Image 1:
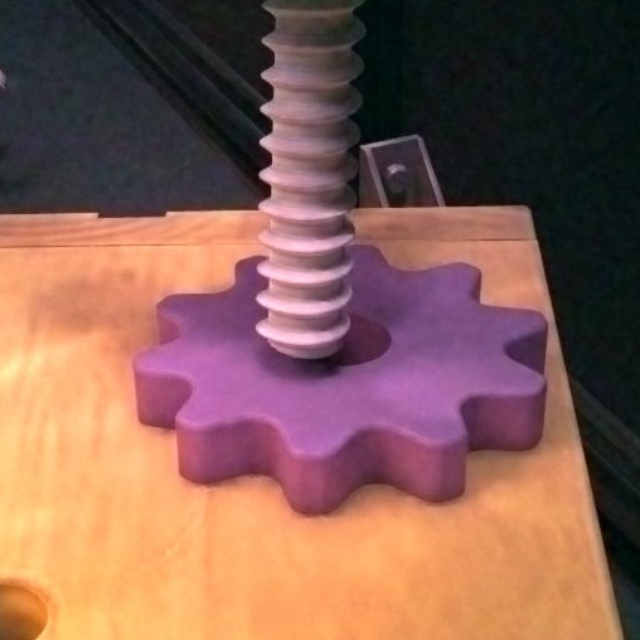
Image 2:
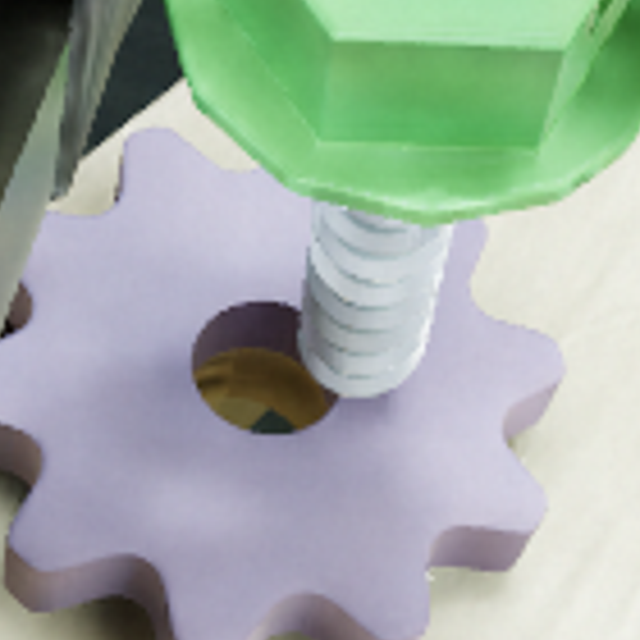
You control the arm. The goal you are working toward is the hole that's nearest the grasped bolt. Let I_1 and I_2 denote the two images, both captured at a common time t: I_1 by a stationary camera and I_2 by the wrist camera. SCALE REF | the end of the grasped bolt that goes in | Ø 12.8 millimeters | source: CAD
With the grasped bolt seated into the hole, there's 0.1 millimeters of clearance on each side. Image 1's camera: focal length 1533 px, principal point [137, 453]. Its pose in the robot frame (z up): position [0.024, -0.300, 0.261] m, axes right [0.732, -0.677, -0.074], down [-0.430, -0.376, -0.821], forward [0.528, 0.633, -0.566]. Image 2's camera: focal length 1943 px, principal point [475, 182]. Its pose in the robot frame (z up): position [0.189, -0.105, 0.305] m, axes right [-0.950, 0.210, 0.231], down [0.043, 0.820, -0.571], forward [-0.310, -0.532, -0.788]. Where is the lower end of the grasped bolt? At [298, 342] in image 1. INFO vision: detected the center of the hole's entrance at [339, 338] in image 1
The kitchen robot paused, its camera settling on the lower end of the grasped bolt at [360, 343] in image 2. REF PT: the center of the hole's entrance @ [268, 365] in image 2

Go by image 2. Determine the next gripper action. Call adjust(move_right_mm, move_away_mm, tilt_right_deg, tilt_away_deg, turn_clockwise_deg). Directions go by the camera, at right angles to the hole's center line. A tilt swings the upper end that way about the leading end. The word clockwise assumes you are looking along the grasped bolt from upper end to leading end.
adjust(-7.0, -3.2, 5, 5, 0)
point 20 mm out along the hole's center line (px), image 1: [339, 198]
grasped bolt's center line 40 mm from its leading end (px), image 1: [310, 22]
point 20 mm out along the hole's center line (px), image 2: [305, 239]
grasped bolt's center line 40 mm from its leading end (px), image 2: [408, 78]
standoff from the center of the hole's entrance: 3 mm
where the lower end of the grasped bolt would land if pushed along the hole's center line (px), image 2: [354, 360]
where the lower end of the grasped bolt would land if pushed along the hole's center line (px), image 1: [299, 362]
